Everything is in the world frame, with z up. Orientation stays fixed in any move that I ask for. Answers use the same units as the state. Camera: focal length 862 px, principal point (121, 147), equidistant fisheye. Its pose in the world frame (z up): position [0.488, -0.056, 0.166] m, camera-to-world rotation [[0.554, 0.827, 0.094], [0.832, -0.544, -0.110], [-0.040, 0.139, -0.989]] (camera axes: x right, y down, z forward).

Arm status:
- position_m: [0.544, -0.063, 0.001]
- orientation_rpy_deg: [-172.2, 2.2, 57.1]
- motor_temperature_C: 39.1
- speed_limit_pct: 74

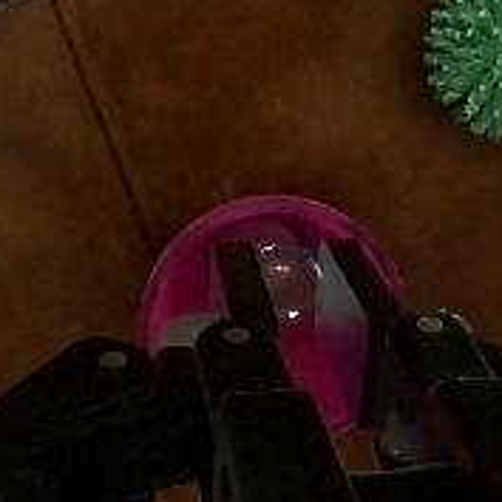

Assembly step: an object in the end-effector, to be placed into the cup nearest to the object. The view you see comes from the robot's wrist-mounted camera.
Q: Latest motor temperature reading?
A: 39.1 C
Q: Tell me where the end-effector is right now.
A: [0.544, -0.063, 0.001]
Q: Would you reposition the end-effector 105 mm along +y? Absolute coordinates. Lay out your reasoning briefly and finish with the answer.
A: Now at [0.544, -0.063, 0.001]
Move by [0.000, 0.105, 0.000]
x: 0.544 + 0.000 = 0.544
y: -0.063 + 0.105 = 0.042
z: 0.001 + 0.000 = 0.001
Answer: [0.544, 0.042, 0.001]
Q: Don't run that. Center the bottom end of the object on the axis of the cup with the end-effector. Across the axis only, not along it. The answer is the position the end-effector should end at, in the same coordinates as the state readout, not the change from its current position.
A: [0.557, -0.071, 0.001]
